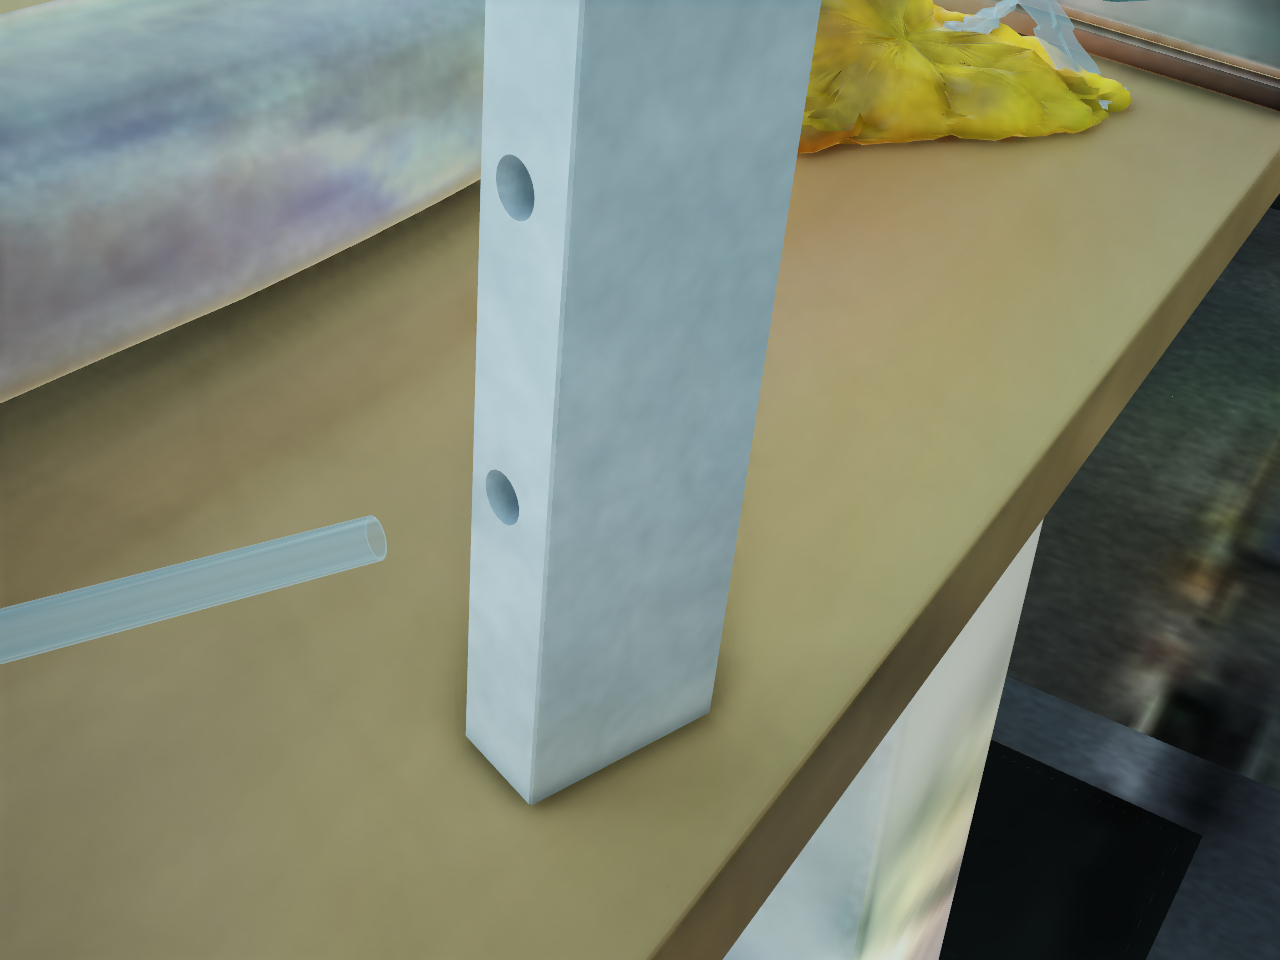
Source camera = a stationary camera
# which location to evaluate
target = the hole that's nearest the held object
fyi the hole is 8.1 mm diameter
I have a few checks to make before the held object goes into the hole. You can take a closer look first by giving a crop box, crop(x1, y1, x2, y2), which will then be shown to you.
crop(170, 240, 720, 790)
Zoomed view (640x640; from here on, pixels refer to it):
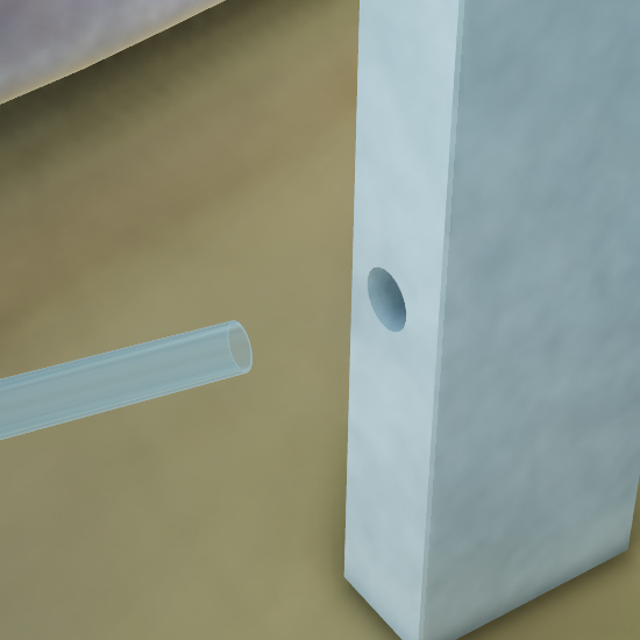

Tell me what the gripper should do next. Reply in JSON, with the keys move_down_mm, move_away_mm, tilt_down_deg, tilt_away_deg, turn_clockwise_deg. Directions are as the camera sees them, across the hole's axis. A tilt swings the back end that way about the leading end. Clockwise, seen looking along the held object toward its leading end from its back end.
{"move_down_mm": 0.9, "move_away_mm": -1.8, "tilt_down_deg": 5, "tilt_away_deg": 1, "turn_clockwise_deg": 0}
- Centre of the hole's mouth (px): (386, 299)
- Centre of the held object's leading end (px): (239, 346)
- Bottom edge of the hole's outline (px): (398, 332)
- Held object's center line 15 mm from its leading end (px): (115, 379)
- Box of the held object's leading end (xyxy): [226, 320, 252, 372]
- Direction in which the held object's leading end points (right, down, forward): [0.80, -0.21, 0.56]
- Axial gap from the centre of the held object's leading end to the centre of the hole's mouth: 19 mm
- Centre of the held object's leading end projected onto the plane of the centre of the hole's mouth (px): (376, 295)
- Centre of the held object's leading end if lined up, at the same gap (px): (248, 351)
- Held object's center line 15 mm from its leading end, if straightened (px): (118, 392)
